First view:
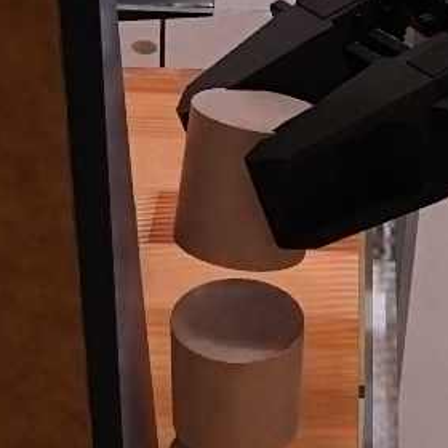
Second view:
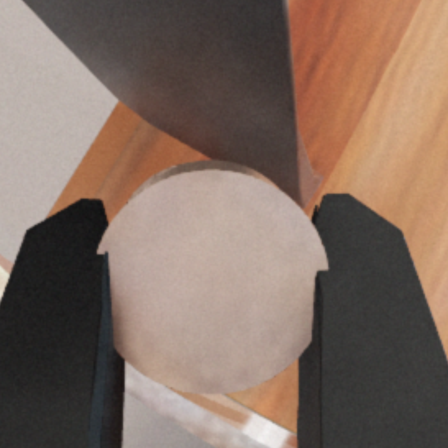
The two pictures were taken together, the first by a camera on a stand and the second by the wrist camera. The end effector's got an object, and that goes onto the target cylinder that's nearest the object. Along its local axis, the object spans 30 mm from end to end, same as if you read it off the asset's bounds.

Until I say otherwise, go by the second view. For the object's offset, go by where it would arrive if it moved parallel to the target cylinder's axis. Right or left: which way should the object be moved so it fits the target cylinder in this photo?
left
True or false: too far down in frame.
True
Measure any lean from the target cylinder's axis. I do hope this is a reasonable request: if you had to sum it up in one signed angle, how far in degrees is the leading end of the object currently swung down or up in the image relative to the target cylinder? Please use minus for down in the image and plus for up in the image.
+13°
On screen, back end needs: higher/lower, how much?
Higher, 13°
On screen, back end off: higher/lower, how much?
Lower, 13°
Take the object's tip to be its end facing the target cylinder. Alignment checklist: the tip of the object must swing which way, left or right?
right
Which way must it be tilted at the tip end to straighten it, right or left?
right
